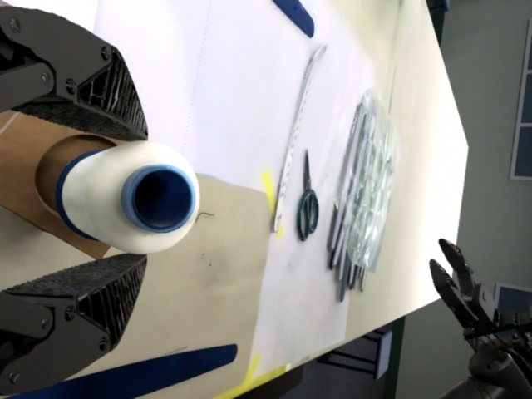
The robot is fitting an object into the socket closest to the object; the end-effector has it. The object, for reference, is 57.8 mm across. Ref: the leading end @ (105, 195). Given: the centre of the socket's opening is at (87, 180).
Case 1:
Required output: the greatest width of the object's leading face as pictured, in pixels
96 px
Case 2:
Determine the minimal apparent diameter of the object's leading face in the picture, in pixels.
90 px
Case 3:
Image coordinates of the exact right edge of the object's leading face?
(150, 189)
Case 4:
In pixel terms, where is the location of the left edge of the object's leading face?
(55, 202)
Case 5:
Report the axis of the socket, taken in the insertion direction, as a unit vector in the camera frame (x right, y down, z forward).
[-0.51, -0.25, 0.83]
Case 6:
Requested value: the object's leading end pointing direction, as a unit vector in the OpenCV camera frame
[-0.54, -0.01, 0.84]
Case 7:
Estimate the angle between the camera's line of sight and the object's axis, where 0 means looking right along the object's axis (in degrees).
11 degrees
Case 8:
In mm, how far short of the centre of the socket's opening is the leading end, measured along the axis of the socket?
Can't tell exactly when looking along the axis: probably 0 to 30 mm. A look from the side would help.
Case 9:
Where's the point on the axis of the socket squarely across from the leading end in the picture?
(93, 188)
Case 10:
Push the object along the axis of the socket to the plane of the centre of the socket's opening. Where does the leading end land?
(99, 187)
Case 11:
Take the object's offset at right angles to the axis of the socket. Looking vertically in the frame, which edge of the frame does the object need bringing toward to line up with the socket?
The top edge
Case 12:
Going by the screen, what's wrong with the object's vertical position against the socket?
It's low
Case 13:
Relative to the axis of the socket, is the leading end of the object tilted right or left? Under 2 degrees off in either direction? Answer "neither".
Left
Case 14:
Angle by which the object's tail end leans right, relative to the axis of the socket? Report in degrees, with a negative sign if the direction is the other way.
3
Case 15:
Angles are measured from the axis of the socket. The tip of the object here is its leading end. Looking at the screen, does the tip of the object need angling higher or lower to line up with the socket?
Higher
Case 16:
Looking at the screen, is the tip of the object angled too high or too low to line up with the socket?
Too low
